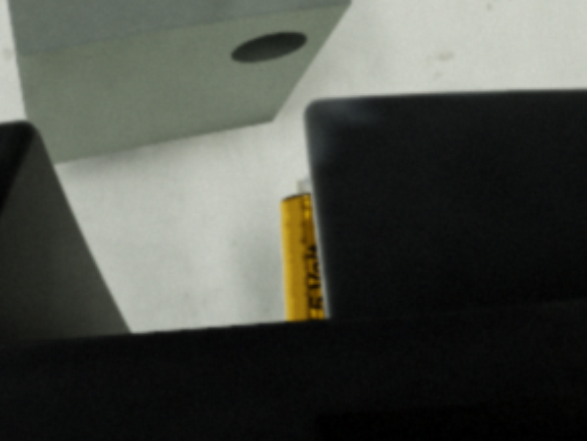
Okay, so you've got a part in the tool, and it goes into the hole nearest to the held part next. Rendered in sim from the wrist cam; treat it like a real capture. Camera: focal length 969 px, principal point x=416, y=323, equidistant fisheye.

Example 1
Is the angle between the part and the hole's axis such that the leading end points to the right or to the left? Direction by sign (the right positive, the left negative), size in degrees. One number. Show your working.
Leading end at x=309, y=199
10 mm back along its center line: x=313, y=259
If it were straight, that would be at x=324, y=258
The difference has a component of 11.2 px to the left
At about 6.16 px/mm, that's 11.2 / 6.16 = 1.8 mm
Its tail end leans asin(1.8 / 10) = 10° that way, so its leading end points to the right
Answer: 10
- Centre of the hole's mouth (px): x=269, y=47
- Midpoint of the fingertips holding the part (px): x=318, y=341
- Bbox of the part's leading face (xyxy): [278, 191, 340, 206]
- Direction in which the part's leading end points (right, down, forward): [-0.07, -0.99, 0.11]
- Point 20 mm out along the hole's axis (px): x=296, y=160
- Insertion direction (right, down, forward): [-0.25, -0.97, 0.02]
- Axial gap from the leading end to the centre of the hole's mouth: 26.3 mm
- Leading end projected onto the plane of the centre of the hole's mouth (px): x=273, y=51
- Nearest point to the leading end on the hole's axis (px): x=305, y=198
